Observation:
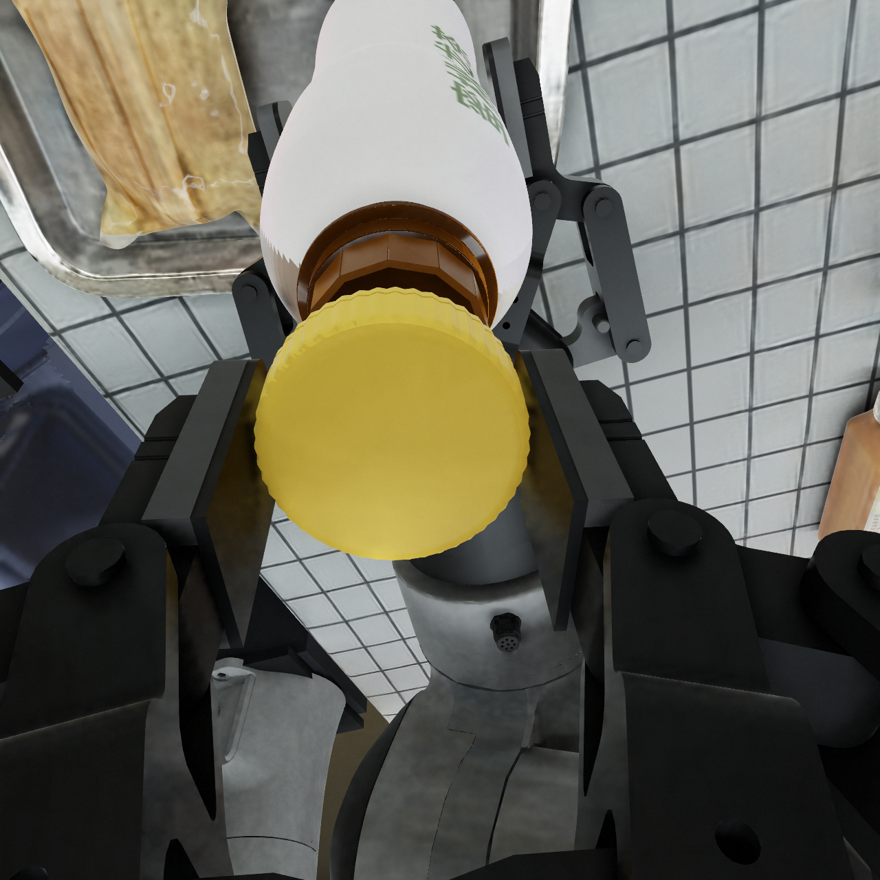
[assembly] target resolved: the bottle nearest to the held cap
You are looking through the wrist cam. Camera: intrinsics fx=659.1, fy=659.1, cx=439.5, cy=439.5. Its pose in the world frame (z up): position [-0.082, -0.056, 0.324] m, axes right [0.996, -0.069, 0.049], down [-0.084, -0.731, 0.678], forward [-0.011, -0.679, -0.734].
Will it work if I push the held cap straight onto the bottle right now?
Not yet. Tilt the held cap's tail end 16 deg away from the viewer, pivoting on its leading end. Move the held cap 0.7 mm to the right and 3.2 mm away from the viewer. Then slide it straight on.
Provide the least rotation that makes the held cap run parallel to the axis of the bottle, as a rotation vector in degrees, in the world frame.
[16, -2, 0]
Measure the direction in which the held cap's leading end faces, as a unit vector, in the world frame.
[-0.03, -0.27, -0.96]
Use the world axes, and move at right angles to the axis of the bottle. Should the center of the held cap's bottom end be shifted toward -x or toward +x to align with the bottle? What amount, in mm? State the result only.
0.4 mm +x
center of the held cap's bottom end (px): [394, 412]
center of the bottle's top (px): [398, 344]
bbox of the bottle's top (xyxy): [307, 261, 489, 413]
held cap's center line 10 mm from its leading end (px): [394, 441]
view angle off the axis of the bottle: 34 deg
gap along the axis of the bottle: 23.4 mm
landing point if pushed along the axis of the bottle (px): [394, 329]
